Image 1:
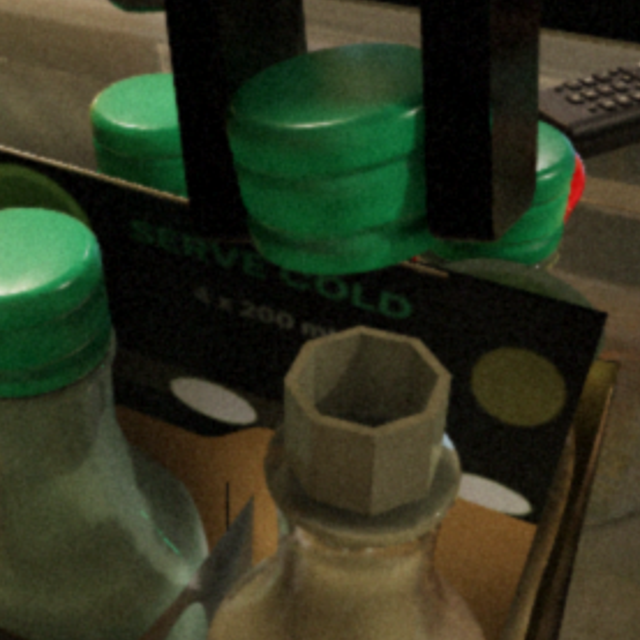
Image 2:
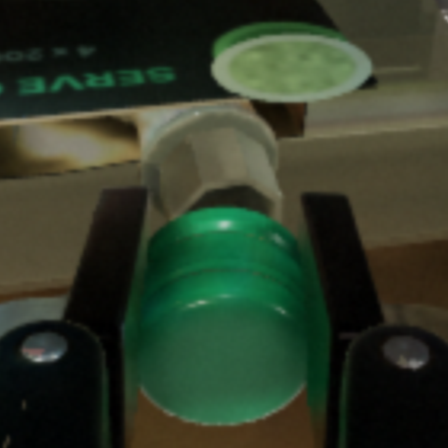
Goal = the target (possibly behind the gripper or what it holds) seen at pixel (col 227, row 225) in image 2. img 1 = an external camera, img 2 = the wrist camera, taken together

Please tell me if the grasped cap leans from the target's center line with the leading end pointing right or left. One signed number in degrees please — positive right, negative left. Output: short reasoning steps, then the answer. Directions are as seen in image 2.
Leading end at [222, 270]
10 mm back along its center line: [221, 324]
If it were straight, that would be at [236, 322]
The difference has a component of 15.0 px left
At about 7.22 px/mm, that's 15.0 / 7.22 = 2.1 mm
Its rear end leans asin(2.1 / 10) = 12° that way, so its leading end points right
Final answer: 12
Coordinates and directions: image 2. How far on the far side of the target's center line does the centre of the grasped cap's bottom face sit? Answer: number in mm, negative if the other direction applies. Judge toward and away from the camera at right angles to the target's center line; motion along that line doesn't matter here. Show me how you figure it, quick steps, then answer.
Image 2: leading end at [222, 270], target at [227, 225]
Image 1: leading end at [357, 219], target at [366, 377]
Let g be the gap along the axis, d the offset away from image 2's camera, and s the offset to the right in image 2
s ≈ -2.9 mm
In image 2 it looks 5.8 mm out along the axis: 0.69 g + 0.72 d + 0.01 s = 5.8
In image 1 it looks 18.5 mm out along the axis: 0.75 g - 0.66 d - 0.04 s = 18.5
Solving: g = 17.2 mm, d = -8.4 mm
Final answer: -8.4
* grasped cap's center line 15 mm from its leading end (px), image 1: [335, 100]
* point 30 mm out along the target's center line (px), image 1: [381, 158]
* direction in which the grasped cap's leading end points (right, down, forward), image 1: [0.21, 0.80, 0.56]
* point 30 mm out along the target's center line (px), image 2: [272, 371]
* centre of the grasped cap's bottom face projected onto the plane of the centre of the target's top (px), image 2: [200, 194]
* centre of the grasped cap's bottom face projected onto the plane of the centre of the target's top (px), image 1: [351, 333]
